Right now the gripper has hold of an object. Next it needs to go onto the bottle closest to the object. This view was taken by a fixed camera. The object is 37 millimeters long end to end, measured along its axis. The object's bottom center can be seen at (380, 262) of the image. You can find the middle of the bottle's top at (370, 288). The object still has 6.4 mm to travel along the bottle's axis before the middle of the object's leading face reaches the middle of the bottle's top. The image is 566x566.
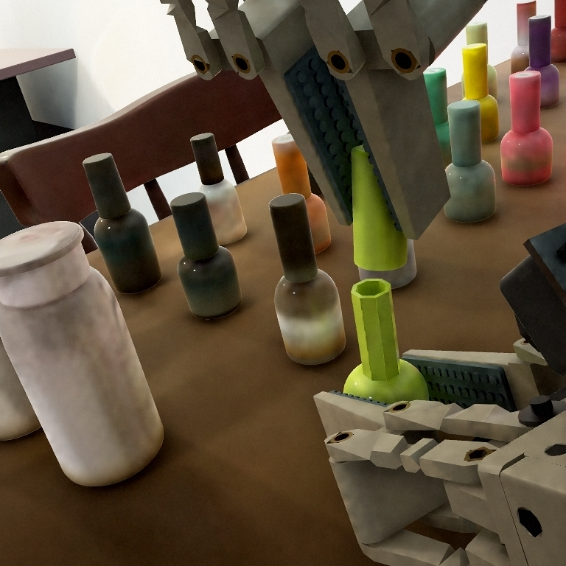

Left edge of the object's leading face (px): (354, 263)
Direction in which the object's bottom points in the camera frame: [0.06, 0.93, 0.36]
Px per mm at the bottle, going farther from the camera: 1.6
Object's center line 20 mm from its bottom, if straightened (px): (372, 205)
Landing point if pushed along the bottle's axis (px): (382, 280)
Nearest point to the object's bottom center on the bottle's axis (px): (367, 270)
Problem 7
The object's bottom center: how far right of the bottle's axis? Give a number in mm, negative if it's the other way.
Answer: 4.2
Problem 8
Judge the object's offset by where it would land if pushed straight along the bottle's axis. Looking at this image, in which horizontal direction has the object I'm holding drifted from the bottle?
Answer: To the right.
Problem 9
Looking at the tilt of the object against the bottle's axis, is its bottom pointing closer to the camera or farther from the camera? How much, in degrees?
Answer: Closer, 8°
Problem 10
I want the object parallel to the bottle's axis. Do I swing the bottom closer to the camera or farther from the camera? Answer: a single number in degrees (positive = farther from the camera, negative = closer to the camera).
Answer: 8
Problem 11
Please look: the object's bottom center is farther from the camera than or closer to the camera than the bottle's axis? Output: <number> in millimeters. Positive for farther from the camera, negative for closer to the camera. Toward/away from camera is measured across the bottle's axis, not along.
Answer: 4.0
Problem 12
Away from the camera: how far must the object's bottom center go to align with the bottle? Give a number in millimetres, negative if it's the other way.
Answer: -4.0
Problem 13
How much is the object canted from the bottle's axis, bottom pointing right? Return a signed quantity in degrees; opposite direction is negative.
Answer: -7
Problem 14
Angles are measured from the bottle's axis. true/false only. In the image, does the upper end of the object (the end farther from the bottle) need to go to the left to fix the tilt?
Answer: true
